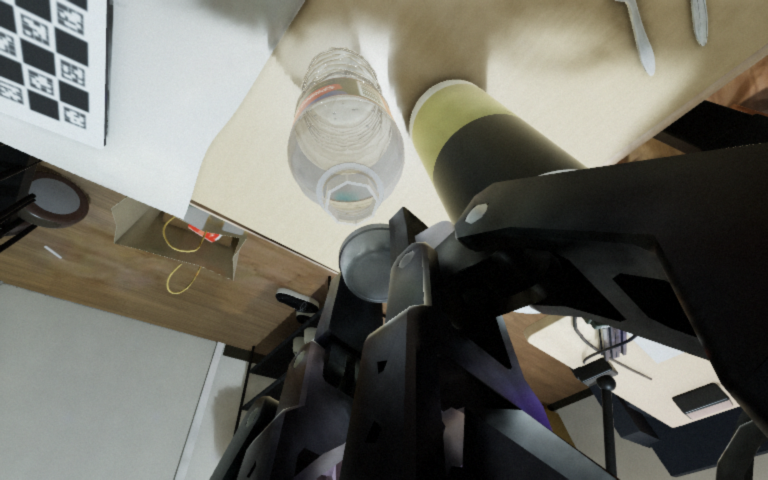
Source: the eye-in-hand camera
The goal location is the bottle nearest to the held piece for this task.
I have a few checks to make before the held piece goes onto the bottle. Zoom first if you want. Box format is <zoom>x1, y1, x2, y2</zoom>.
<zoom>300, 140, 470, 310</zoom>
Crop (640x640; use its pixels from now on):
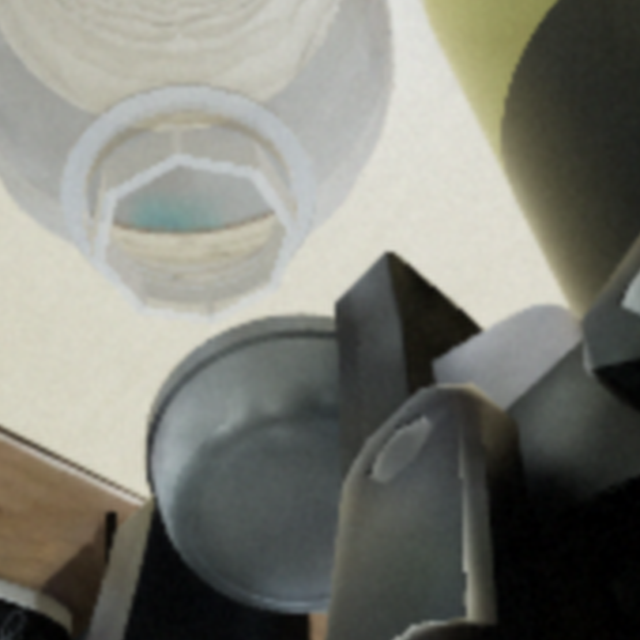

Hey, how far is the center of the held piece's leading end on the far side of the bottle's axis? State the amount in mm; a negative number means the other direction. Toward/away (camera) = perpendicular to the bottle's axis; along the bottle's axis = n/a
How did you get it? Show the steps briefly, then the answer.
Leading end at (295,443), bottle at (195,245)
Gap along the axis ≈ 30.9 mm
Pushed straight on, it lands at (265,265)
Its miss has a component of 29.1 px away from the camera
Scale that way ≈ 6.92 px/mm
Offset = 29.1 / 6.92 = 4.2 mm
Final answer: 4.2

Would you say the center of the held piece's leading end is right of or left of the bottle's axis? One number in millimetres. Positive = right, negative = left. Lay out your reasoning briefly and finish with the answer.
Leading end at (295,443), bottle at (195,245)
Gap along the axis ≈ 30.9 mm
Pushed straight on, it lands at (265,265)
Its miss has a component of 66.5 px right
Scale that way ≈ 8.39 px/mm
Offset = 66.5 / 8.39 = 7.9 mm
Final answer: 7.9

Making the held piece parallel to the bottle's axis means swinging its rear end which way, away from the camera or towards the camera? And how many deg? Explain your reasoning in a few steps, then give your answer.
If it were straight, the held piece would be seen about 45° from end-on
It's seen about 34° from end-on
Its rear end leans 45 - 34 = 11° towards the camera, so its leading end points away from the camera
Final answer: Away, 11°
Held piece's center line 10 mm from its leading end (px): (305,503)
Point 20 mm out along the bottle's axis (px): (205,352)
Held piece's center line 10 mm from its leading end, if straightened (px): (307,517)
